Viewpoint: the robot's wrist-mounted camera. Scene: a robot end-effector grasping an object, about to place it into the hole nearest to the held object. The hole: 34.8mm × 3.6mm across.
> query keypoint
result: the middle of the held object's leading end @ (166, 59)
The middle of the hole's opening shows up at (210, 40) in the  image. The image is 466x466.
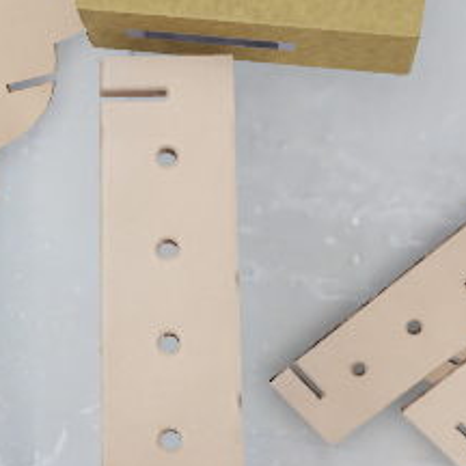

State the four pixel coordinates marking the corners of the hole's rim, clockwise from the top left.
(141, 30), (278, 42), (278, 49), (144, 37)
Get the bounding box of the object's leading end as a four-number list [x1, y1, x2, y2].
[99, 54, 232, 63]
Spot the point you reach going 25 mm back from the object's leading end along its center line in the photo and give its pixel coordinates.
(167, 150)
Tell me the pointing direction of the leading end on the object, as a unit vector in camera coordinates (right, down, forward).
[-0.02, -0.99, 0.15]
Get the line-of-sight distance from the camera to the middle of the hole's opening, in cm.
26.9 cm
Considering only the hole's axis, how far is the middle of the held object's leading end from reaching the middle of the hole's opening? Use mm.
4.7 mm
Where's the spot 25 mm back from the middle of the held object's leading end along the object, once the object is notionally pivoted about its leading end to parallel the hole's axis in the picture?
(152, 153)
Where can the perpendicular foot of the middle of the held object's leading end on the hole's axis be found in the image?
(207, 57)
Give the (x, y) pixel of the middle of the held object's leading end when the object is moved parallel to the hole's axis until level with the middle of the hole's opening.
(168, 41)
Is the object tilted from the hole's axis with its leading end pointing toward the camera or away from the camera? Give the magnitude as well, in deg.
6 degrees away
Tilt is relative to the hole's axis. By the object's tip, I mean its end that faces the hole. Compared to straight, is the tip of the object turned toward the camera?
No
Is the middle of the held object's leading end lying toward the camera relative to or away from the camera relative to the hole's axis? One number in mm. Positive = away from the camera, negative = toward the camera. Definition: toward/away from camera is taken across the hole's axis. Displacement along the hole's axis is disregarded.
4.7
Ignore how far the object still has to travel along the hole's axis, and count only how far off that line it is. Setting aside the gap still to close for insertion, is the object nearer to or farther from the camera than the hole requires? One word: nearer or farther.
farther
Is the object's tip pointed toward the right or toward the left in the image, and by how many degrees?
Toward the left, 9°
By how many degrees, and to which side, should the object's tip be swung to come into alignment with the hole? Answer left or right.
9 degrees, right
